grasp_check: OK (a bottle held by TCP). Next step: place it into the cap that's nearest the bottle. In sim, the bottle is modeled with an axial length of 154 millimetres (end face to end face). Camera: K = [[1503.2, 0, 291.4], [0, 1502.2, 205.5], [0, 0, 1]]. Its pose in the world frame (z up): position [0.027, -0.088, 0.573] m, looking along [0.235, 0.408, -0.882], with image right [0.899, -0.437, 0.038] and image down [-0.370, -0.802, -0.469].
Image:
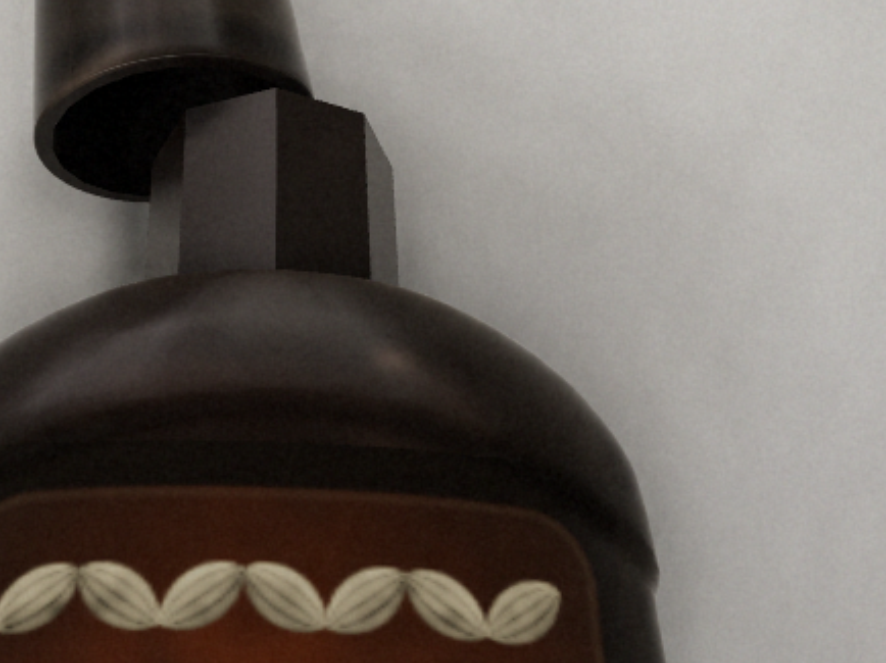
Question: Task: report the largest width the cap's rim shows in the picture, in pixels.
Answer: 248 px

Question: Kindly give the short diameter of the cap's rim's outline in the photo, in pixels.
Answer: 125 px

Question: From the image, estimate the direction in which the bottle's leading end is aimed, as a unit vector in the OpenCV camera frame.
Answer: [0.00, -0.82, 0.58]

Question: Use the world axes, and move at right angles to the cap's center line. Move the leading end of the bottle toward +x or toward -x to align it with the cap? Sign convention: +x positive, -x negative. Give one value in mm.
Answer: -9.4

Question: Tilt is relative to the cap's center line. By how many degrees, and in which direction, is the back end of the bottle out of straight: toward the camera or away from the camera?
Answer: 8°, toward the camera

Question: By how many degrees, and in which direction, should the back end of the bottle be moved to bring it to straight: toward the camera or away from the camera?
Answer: 8°, away from the camera

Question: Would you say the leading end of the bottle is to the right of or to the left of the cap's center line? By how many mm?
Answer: Right, 10.0 mm

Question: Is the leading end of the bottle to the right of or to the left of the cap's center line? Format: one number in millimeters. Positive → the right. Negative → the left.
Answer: 10.0

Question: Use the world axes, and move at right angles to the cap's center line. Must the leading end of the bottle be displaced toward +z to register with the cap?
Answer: No

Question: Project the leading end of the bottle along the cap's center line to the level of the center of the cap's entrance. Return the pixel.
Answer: x=266, y=123

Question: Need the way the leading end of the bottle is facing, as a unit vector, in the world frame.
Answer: [0.44, 0.89, -0.13]

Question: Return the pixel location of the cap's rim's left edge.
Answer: x=53, y=151

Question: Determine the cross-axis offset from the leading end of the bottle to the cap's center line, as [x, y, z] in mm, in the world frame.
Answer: [-9.4, 3.1, -0.7]

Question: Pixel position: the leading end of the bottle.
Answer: x=272, y=164

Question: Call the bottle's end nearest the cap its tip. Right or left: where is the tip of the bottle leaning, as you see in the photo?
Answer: right

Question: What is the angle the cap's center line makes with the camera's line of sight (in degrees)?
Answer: 60°

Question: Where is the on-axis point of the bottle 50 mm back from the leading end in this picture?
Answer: x=269, y=609

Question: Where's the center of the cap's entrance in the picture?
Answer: x=177, y=135

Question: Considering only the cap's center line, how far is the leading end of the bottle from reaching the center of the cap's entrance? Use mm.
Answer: 5.2 mm

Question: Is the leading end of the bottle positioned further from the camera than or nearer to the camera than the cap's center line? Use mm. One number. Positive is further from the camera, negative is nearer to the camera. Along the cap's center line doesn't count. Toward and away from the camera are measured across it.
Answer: -0.1

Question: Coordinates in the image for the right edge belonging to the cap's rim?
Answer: x=300, y=119
